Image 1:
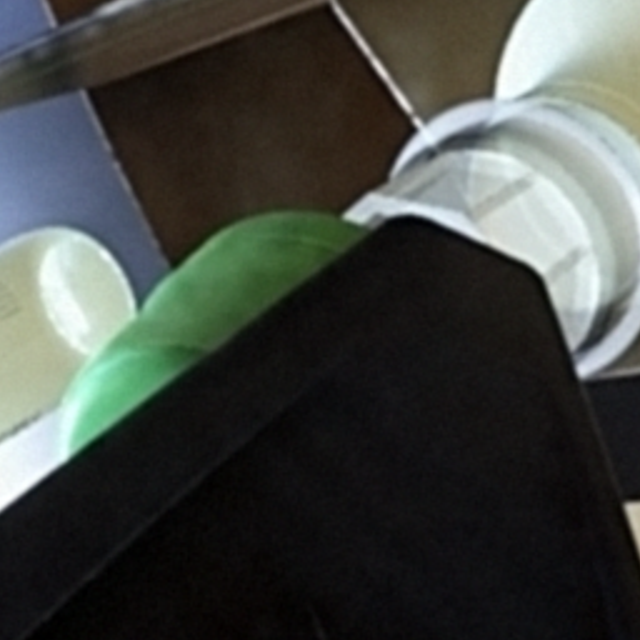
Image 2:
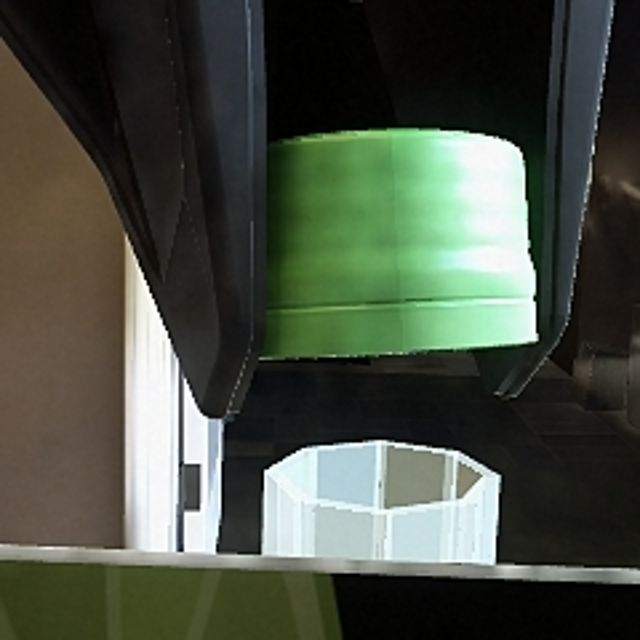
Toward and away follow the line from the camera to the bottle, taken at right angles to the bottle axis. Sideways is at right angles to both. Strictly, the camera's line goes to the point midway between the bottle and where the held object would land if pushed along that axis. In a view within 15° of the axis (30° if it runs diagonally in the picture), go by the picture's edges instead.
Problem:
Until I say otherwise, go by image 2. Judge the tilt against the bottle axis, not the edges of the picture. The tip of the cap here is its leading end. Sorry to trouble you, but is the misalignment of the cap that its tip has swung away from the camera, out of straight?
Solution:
No
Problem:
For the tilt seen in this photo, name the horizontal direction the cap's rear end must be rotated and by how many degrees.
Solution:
Right, 5°
